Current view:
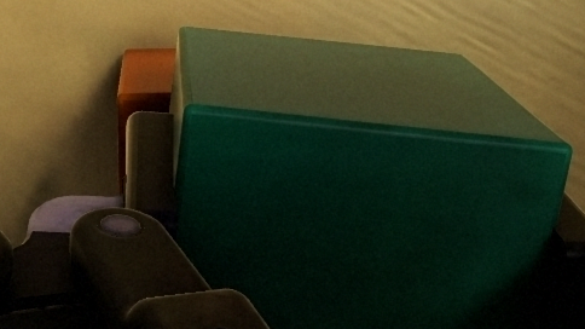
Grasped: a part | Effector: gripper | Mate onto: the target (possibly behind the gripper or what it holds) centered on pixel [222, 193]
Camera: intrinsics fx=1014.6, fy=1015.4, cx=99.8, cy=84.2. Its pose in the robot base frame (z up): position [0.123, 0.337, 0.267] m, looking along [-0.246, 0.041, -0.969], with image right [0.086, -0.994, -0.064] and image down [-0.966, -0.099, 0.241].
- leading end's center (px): [300, 174]
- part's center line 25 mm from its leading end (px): [322, 228]
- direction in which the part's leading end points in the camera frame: [0.05, -0.26, 0.97]
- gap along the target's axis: 3 mm
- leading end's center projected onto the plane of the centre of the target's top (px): [298, 168]

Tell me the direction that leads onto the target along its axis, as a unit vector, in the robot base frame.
[0.00, 0.00, -1.00]

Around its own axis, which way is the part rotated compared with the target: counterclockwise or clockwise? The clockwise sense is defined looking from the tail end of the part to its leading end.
clockwise

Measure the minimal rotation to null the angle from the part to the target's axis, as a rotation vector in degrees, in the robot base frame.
[-1, 1, 0]

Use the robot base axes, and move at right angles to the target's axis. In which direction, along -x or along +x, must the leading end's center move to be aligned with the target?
-x

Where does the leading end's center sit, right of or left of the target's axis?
right

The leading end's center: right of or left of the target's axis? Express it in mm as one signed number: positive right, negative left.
15

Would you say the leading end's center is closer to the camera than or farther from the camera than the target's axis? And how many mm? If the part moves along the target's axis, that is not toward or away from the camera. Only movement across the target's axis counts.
1 mm closer

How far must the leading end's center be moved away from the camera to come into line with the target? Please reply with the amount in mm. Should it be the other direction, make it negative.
1

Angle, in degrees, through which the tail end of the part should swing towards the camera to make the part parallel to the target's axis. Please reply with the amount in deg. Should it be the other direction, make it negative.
1

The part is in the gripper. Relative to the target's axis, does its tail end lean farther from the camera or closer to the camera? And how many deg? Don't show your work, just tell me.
1 degree farther
